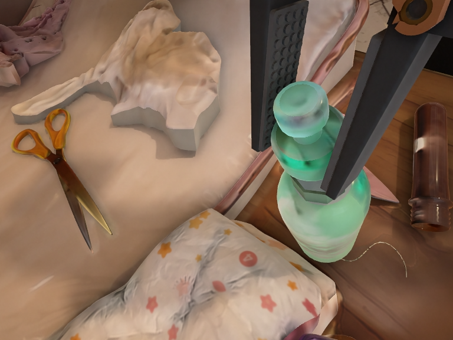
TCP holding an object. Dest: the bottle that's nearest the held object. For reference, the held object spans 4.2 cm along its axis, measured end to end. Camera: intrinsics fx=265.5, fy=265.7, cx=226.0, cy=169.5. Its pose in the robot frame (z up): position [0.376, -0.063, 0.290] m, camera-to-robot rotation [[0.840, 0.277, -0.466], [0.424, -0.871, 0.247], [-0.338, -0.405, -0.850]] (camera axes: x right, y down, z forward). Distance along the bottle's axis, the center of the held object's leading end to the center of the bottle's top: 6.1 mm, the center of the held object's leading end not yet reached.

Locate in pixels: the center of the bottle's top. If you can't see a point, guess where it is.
(318, 169)
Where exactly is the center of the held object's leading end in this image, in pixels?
(311, 149)
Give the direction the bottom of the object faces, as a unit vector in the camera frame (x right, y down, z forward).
[0.39, 0.36, 0.85]
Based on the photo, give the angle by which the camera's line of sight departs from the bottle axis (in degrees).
24 degrees
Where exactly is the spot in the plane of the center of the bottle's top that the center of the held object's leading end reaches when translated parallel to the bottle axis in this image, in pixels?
(312, 155)
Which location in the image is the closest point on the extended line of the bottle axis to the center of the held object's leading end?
(317, 163)
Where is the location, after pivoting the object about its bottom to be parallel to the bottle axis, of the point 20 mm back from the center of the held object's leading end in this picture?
(308, 127)
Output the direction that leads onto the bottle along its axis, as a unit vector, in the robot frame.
[0.00, 0.00, -1.00]
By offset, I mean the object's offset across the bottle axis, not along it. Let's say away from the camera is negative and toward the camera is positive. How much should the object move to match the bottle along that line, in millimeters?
+8 mm
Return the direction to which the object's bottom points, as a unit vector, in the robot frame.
[0.03, 0.06, -1.00]
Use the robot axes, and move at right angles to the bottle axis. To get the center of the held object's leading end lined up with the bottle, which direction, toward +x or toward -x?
+x
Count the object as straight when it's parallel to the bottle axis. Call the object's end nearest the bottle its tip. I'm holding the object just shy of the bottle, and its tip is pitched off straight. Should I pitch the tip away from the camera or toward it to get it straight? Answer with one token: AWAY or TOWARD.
TOWARD
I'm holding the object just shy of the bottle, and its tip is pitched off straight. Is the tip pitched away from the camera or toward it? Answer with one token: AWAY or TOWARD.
AWAY
